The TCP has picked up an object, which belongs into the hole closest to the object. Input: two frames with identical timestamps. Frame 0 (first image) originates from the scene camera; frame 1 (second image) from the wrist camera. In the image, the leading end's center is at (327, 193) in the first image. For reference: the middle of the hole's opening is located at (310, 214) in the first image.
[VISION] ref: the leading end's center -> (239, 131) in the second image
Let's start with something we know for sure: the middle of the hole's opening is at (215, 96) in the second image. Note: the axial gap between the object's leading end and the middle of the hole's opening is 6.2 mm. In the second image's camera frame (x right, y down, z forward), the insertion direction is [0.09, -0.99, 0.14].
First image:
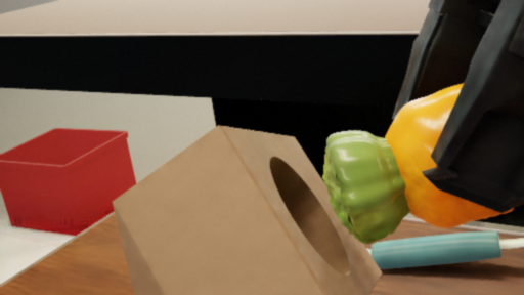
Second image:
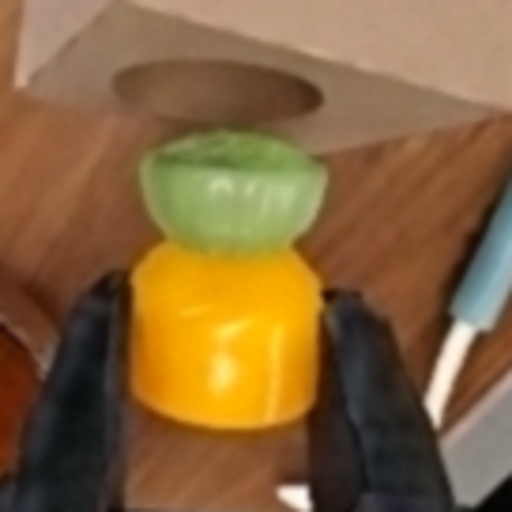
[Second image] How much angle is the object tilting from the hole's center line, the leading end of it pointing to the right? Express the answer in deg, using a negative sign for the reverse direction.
0.0
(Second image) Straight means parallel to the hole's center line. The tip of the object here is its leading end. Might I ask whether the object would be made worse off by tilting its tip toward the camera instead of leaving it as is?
Yes
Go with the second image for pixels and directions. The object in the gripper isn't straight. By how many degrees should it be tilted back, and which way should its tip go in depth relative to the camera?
19.8°, tip away from the camera
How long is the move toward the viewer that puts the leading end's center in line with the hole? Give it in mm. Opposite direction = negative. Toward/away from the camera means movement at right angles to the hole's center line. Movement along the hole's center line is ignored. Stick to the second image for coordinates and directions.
-0.2
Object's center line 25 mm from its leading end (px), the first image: (414, 170)
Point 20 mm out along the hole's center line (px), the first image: (371, 175)
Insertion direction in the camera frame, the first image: [-0.80, 0.55, 0.23]
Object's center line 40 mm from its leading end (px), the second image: (221, 344)
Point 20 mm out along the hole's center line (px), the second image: (206, 207)
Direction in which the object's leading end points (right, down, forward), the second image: [0.07, -0.98, -0.20]
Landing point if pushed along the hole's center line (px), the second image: (241, 97)
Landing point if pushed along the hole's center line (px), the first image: (309, 205)
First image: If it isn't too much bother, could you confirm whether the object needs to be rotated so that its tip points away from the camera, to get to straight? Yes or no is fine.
Yes
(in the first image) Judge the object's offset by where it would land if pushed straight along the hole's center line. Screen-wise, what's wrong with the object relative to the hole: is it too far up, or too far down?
It's too far up on the screen.
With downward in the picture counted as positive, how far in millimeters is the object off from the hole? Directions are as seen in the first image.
-2.3 mm
